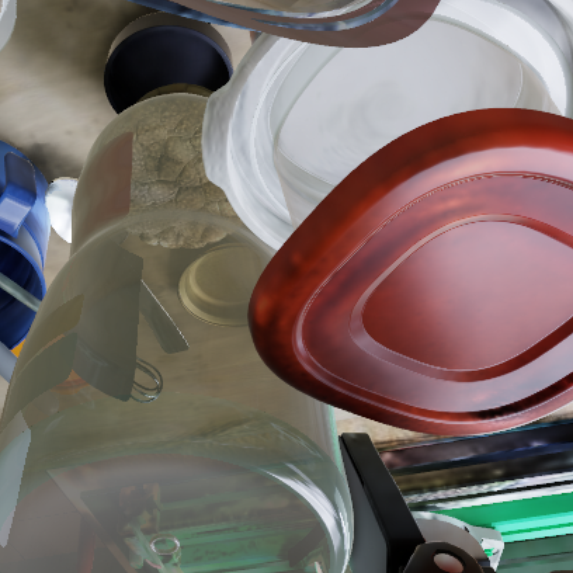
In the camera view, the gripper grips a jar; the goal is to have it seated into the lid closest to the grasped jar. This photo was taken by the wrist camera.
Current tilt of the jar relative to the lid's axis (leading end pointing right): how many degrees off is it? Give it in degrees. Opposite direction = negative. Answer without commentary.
0
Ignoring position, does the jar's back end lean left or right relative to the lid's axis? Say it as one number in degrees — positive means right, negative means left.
0
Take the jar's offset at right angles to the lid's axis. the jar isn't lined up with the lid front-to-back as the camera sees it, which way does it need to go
forward, toward the camera
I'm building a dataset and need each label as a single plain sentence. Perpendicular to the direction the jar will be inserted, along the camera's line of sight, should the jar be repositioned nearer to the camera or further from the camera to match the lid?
It should be repositioned nearer to the camera.
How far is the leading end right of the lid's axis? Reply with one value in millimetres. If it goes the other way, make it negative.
7.5
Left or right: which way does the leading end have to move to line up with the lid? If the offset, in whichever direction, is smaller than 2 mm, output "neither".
Left
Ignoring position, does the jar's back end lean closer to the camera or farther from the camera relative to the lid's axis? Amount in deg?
Closer, 9 deg
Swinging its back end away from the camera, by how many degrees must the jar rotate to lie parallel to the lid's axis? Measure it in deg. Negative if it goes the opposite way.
9
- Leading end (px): [182, 137]
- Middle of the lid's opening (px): [169, 84]
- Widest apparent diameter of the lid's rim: 122 px
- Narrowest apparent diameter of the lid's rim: 103 px
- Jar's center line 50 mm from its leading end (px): [180, 193]
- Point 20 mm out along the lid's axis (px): [167, 106]
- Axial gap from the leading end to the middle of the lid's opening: 17.6 mm
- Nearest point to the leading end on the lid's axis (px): [168, 103]
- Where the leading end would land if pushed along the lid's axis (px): [182, 116]
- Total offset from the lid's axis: 20.3 mm
